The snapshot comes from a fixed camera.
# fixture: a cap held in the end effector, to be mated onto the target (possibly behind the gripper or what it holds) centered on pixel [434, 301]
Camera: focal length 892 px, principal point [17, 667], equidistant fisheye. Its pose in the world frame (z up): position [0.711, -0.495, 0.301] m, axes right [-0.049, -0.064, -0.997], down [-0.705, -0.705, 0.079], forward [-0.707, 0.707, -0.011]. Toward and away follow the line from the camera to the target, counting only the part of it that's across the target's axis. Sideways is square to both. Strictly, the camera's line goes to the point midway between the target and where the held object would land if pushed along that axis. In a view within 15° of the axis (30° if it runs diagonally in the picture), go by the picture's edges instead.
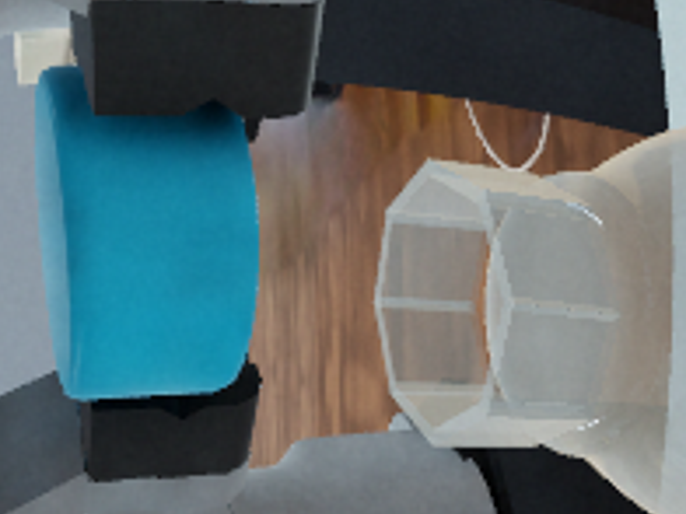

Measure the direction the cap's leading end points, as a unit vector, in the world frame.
[0.02, 0.00, -1.00]
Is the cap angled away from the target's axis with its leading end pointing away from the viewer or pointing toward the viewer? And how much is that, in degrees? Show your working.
If it were straight, the cap would be seen about 75° from end-on
It's seen about 76° from end-on
Its rear end leans 76 - 75 = 1° away from the viewer, so its leading end points toward the viewer
Answer: toward, 1°
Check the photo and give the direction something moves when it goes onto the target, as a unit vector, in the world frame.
[0.00, 0.00, -1.00]
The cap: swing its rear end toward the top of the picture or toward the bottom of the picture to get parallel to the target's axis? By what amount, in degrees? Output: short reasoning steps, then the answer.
Leading end at [213, 227]
10 mm back along its center line: [105, 230]
If it were straight, that would be at [105, 228]
The difference has a component of 2.0 px toward the bottom of the picture
At about 10.74 px/mm, that's 2.0 / 10.74 = 0.2 mm
Its rear end leans asin(0.2 / 10) = 1° that way, so its leading end points toward the top of the picture
Answer: up, 1°
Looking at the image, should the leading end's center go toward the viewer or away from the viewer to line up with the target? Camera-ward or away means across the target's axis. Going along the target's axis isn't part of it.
toward
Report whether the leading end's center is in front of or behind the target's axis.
behind
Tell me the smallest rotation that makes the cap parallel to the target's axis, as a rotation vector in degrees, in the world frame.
[0, 1, 0]
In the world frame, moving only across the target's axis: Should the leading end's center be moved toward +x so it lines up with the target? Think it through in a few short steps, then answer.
Move toward the bottom of the picture ≈ 6.1 mm, along [-0.94, -0.33, 0.00]
Move away from the viewer ≈ -9.9 mm, along [-0.33, 0.94, 0.00]
x: 6.1 × -0.94 + -9.9 × -0.33 = -2.5 mm
Answer: no
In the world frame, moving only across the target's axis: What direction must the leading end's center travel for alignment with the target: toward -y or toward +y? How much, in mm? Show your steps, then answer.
Move toward the bottom of the picture ≈ 6.1 mm, along [-0.94, -0.33, 0.00]
Move away from the viewer ≈ -9.9 mm, along [-0.33, 0.94, 0.00]
y: 6.1 × -0.33 + -9.9 × 0.94 = -11.3 mm
Answer: -y, 11.3 mm
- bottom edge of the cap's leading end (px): [220, 389]
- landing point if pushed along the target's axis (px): [386, 233]
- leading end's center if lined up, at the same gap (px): [246, 296]
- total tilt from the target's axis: 1°
